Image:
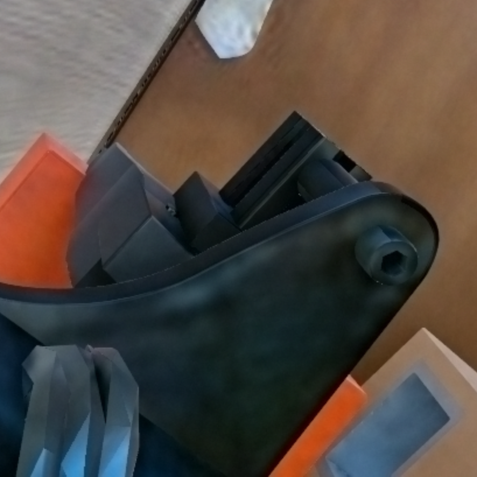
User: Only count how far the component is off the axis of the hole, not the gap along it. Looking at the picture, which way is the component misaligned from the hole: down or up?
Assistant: Down
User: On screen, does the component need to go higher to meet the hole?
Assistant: Yes
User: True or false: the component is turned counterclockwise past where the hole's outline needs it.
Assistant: True
